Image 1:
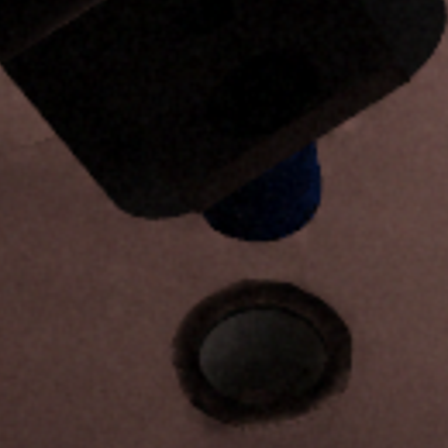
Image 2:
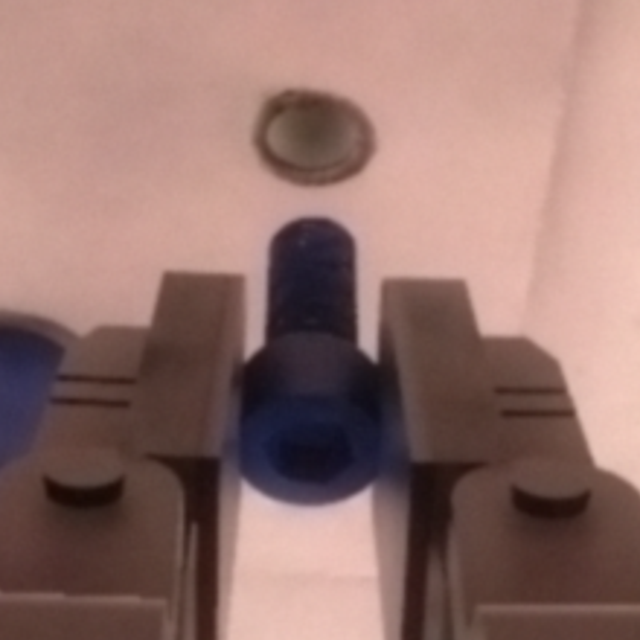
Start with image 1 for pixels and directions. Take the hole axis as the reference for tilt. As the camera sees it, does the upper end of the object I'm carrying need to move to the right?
Yes

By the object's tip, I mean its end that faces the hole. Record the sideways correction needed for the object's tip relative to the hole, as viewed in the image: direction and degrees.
Left, 6°

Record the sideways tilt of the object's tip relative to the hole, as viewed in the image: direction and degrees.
Right, 6°
